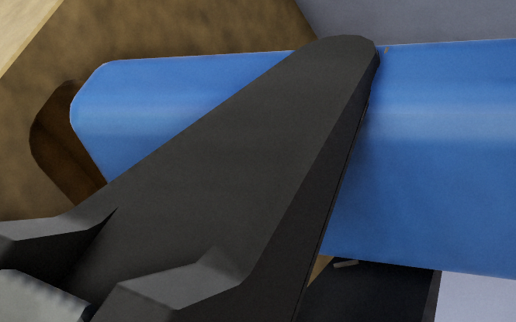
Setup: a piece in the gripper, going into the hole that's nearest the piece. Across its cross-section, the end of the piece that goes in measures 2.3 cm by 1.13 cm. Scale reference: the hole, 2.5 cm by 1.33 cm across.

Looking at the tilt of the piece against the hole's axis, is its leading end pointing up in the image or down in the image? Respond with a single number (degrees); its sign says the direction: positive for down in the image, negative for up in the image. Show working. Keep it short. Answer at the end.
Leading end at [114, 148]
30 mm back along its center line: [340, 159]
If it were straight, that would be at [323, 120]
The difference has a component of 40.4 px down in the image
At about 10.16 px/mm, that's 40.4 / 10.16 = 4.0 mm
Its tail end leans asin(4.0 / 30) = 8° that way, so its leading end points up in the image
Answer: -8
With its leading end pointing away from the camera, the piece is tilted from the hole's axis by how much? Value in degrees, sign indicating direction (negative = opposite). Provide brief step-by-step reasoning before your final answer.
Leading end at [114, 148]
30 mm back along its center line: [340, 159]
If it were straight, that would be at [323, 120]
The difference has a component of 15.0 px away from the camera
At about 5.32 px/mm, that's 15.0 / 5.32 = 2.8 mm
Its tail end leans asin(2.8 / 30) = 5° that way, so its leading end points towards the camera
Answer: -5
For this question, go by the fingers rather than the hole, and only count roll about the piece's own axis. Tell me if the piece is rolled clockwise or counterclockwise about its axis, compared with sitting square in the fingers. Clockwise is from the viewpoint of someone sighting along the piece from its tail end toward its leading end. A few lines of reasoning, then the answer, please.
Across its leading end, its midline runs from [94, 176] to [132, 122]
Square in the fingers, that would run from [95, 178] to [131, 121]
So it's rolled about 3° clockwise
Answer: clockwise
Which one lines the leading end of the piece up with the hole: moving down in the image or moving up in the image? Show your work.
Leading end at [114, 148], hole at [107, 171]
Gap along the axis ≈ 1.6 mm
Pushed straight in, it lands at [105, 149]
Its miss has a component of 21.9 px up in the image
Scale that way ≈ 7.92 px/mm
Offset = 21.9 / 7.92 = 2.8 mm
Answer: down
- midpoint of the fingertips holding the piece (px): [390, 120]
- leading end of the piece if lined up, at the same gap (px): [115, 170]
